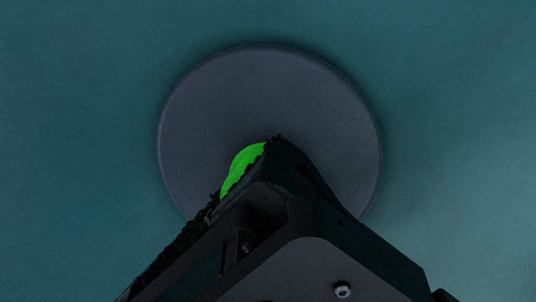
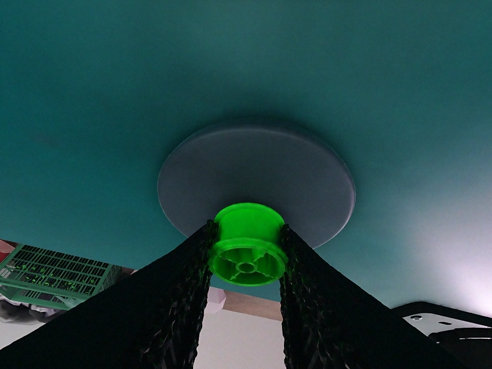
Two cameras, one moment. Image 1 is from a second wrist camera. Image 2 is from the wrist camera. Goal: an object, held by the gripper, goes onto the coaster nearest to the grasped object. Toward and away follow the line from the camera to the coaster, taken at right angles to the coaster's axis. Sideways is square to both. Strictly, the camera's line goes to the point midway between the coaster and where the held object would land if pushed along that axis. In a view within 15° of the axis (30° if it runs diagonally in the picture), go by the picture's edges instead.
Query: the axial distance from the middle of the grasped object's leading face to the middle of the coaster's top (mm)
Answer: 9.0 mm
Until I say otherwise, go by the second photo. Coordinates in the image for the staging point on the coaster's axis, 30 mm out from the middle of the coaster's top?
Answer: (248, 273)
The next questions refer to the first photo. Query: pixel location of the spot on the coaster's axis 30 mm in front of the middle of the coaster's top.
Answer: (249, 194)
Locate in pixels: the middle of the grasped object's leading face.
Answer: (269, 177)
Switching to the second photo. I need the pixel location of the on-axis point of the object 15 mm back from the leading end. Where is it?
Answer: (247, 253)
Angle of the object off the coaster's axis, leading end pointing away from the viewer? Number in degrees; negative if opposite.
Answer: 5
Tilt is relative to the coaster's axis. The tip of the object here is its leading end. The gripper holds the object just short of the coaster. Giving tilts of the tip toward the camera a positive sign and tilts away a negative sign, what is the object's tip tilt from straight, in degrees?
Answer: -5°
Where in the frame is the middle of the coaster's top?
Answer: (252, 217)
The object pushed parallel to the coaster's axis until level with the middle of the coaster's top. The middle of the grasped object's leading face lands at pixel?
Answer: (250, 211)
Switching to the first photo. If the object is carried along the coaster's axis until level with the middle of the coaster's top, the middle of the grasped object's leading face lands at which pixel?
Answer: (273, 168)
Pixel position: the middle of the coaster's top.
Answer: (263, 163)
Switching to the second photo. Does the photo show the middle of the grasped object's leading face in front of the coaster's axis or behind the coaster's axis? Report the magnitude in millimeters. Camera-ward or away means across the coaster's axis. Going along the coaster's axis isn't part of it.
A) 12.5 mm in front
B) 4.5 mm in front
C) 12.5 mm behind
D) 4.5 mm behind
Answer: B
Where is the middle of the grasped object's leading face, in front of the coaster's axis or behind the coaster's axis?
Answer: in front
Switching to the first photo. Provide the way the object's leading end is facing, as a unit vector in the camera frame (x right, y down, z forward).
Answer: [0.12, -0.44, 0.89]
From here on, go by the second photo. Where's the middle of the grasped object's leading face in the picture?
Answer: (249, 226)
